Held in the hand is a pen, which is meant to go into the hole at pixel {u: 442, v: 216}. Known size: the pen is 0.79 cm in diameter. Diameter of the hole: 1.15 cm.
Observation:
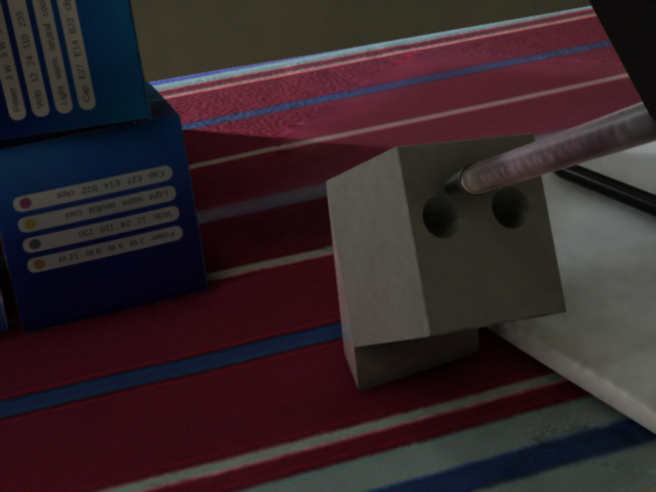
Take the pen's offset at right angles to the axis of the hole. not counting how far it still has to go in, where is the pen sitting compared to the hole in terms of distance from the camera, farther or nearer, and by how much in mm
farther, 4.5 mm
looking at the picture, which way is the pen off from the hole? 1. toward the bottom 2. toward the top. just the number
2
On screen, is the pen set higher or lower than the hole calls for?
higher
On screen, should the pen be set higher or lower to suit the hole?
lower
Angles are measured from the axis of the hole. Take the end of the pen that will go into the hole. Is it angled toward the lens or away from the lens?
Away from the lens
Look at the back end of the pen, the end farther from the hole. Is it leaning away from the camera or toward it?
Toward it
